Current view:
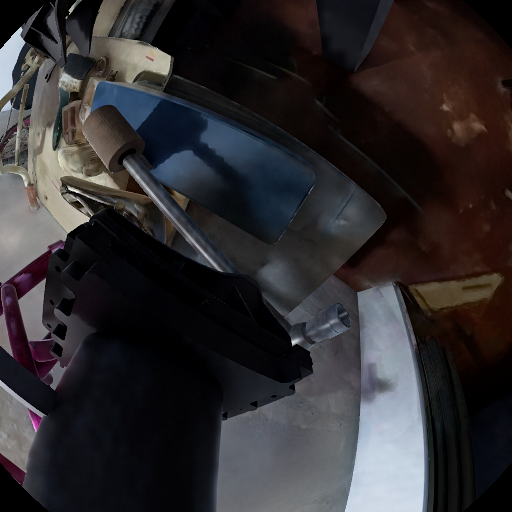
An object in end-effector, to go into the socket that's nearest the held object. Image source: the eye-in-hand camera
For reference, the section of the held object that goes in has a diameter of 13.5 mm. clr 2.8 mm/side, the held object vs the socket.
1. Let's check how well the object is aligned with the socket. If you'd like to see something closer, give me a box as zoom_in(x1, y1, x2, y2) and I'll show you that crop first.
zoom_in(90, 100, 190, 200)
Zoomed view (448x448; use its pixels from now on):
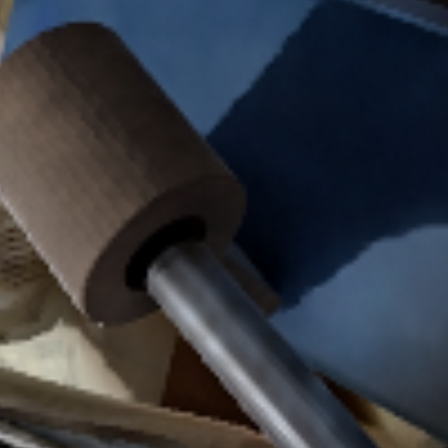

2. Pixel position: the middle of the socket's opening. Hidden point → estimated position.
[165, 253]

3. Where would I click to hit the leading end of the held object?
[173, 264]

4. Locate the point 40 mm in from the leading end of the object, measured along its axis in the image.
[286, 398]

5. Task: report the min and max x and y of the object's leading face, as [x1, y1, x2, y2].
[144, 236, 202, 292]

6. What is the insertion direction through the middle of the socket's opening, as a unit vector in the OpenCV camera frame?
[-0.64, -0.74, -0.20]

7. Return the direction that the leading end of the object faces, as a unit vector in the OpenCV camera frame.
[-0.68, -0.73, -0.05]

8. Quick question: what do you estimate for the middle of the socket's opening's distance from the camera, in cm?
20.8 cm

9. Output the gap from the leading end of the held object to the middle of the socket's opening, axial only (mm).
1.7 mm

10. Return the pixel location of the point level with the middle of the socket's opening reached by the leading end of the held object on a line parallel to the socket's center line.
[169, 258]

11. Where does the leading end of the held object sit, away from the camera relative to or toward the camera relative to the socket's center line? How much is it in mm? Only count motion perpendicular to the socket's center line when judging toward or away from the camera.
Away, 2.8 mm

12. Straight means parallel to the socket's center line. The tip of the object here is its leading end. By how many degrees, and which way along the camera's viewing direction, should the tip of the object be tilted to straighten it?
9° toward the camera
